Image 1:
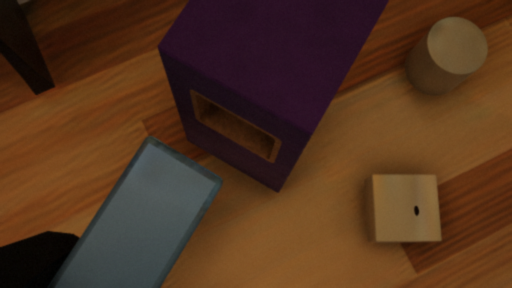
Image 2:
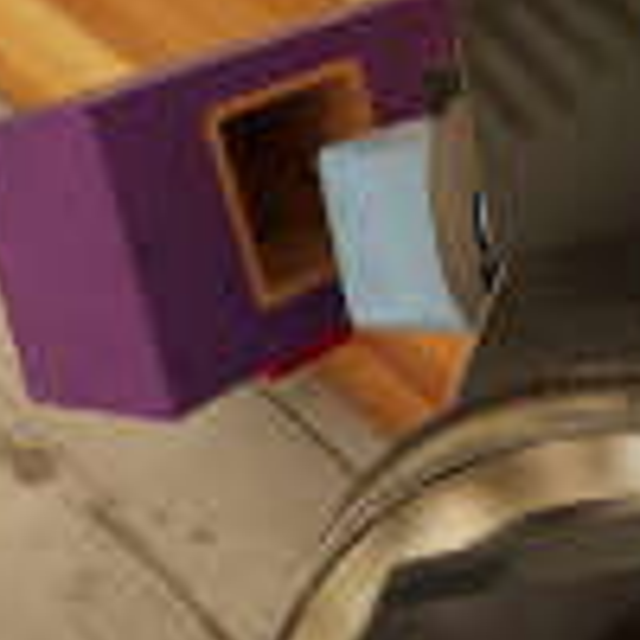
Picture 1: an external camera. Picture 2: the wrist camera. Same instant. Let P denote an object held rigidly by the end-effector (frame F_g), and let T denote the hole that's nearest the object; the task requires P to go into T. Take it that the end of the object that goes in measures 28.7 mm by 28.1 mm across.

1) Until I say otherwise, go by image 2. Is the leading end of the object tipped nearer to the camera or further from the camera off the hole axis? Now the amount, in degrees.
3° nearer
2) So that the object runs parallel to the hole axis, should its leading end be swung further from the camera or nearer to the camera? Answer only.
further
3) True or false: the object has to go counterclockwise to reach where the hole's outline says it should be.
True.
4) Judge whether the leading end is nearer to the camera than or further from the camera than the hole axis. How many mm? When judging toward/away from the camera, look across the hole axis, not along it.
1.7 mm further
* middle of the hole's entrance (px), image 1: (234, 129)
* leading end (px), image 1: (188, 161)
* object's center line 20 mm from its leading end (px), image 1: (155, 212)
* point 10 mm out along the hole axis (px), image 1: (219, 153)
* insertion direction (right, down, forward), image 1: [0.50, -0.83, 0.24]
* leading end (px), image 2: (389, 217)
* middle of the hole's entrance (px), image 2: (310, 177)
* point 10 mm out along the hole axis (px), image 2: (348, 173)
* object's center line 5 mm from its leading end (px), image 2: (412, 216)
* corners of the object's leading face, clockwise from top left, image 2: (308, 150), (429, 114), (463, 278), (346, 333)
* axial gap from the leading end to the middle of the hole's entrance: 17.7 mm
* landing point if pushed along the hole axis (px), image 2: (320, 221)
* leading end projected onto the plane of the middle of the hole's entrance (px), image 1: (215, 117)
